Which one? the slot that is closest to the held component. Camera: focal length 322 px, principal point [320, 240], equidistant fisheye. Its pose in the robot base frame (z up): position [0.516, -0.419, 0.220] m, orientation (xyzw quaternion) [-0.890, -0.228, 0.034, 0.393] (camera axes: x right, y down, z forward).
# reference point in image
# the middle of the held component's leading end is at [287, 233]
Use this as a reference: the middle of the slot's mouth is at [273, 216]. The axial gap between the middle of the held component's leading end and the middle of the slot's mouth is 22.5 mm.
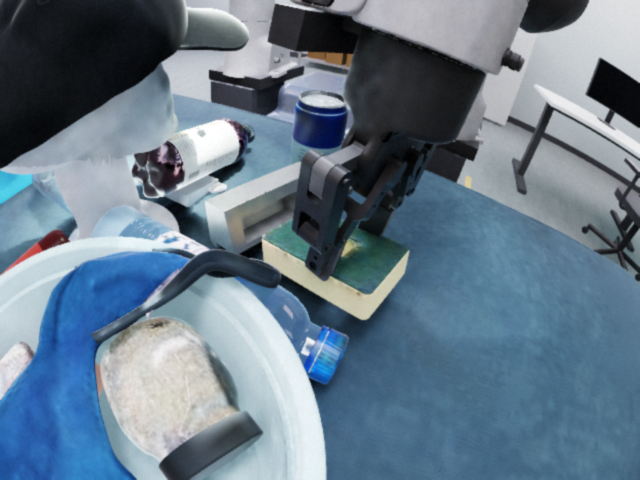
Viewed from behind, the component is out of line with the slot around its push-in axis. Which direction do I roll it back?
Counterclockwise
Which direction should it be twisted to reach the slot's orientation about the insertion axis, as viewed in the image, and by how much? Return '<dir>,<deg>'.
counterclockwise,3.3
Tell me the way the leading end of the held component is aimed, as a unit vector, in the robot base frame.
[-0.95, 0.23, -0.19]
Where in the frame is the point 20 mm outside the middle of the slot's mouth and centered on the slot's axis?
[286, 222]
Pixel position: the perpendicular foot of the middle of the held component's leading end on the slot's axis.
[288, 222]
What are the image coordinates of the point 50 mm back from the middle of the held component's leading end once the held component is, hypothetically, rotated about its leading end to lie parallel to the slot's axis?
[325, 252]
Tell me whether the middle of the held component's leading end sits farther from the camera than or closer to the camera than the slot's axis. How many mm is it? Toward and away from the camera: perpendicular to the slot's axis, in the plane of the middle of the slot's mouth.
farther, 5.3 mm
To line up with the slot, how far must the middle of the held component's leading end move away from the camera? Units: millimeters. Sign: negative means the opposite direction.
-5.3
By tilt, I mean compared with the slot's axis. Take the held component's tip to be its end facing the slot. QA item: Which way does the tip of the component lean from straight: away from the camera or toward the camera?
The tip leans 7.6° toward the camera.
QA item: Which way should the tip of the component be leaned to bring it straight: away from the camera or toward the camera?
The tip should be leaned 7.6° away from the camera.
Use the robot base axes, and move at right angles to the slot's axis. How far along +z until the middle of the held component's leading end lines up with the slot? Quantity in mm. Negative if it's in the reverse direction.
9.7
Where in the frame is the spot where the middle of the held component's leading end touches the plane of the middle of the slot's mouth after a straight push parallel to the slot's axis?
[272, 226]
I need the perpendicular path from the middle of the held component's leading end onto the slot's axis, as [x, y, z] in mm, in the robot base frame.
[-1.9, 3.2, 9.7]
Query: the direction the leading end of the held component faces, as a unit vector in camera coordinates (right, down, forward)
[-0.78, -0.36, 0.52]
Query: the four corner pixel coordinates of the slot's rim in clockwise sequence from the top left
[240, 217], [298, 190], [301, 214], [246, 243]
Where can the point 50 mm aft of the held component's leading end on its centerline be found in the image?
[329, 253]
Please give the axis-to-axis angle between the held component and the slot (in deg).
7.7°
